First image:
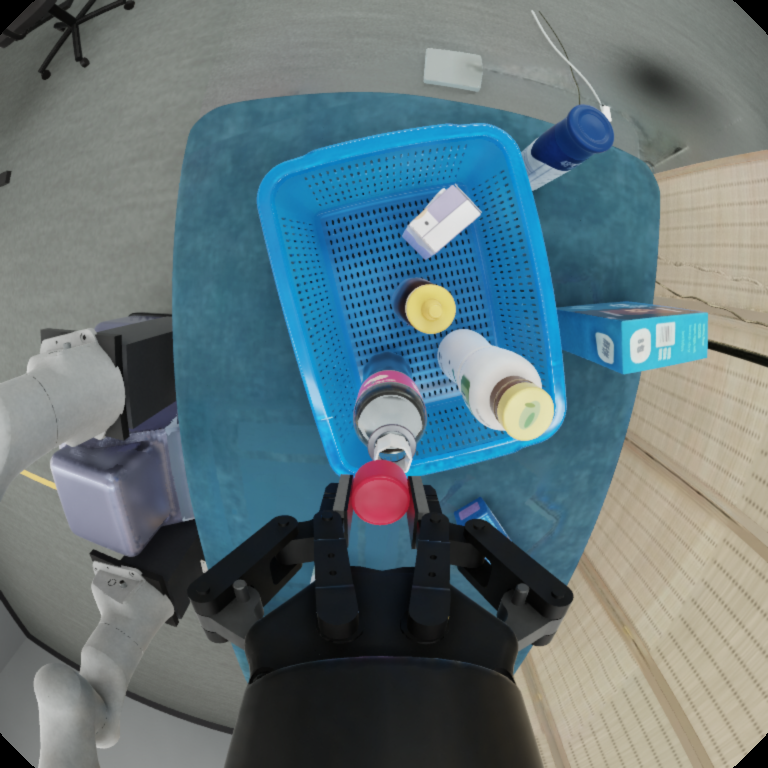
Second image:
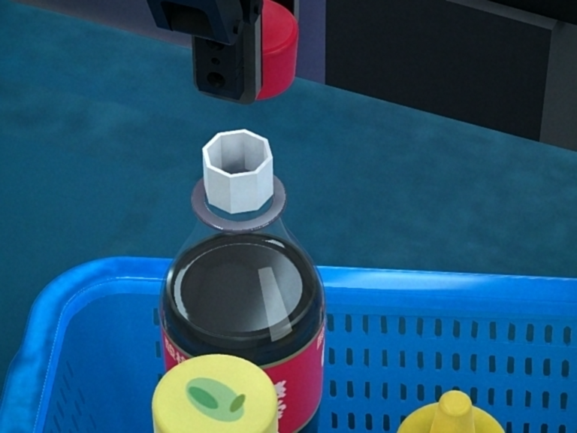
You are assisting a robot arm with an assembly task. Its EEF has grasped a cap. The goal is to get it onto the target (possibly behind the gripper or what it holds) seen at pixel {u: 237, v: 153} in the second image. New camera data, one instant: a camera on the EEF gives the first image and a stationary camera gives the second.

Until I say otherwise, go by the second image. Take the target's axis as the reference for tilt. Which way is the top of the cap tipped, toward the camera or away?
toward
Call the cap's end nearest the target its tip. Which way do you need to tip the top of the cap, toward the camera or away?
away
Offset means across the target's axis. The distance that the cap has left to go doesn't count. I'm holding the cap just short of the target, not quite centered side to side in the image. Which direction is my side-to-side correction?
Leftward.
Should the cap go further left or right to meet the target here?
left
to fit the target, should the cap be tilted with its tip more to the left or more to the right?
right
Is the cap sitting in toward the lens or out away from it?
out
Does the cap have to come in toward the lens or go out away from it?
in
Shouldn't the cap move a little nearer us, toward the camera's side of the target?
Yes
